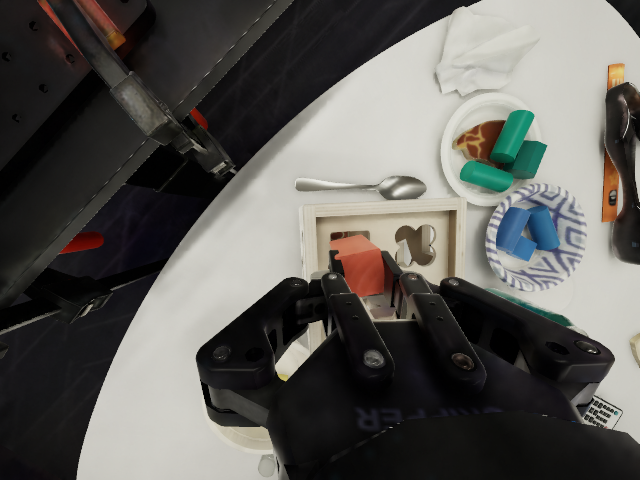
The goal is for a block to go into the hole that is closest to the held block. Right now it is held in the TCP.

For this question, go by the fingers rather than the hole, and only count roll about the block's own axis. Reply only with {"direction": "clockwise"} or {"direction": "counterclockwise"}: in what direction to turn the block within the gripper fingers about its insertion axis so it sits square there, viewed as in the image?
{"direction": "clockwise"}
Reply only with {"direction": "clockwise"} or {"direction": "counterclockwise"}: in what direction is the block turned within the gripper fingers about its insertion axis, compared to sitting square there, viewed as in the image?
{"direction": "counterclockwise"}
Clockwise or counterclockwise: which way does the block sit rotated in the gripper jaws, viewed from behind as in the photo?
Counterclockwise
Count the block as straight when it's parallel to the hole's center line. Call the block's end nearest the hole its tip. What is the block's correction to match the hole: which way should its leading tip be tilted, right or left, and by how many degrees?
Left, 5.3 degrees
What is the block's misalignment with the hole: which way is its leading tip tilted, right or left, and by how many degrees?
Right, 5.3 degrees
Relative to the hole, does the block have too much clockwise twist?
No.
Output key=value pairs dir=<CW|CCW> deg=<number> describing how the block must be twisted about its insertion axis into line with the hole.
dir=CW deg=10.7
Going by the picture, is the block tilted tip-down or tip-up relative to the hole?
tip-up
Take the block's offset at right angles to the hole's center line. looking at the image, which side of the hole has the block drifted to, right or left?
left
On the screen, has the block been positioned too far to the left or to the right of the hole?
It has been positioned too far to the left.
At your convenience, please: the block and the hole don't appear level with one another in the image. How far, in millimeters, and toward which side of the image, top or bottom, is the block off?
Toward the bottom, 1.8 mm
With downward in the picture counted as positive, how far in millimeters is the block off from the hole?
+1.8 mm
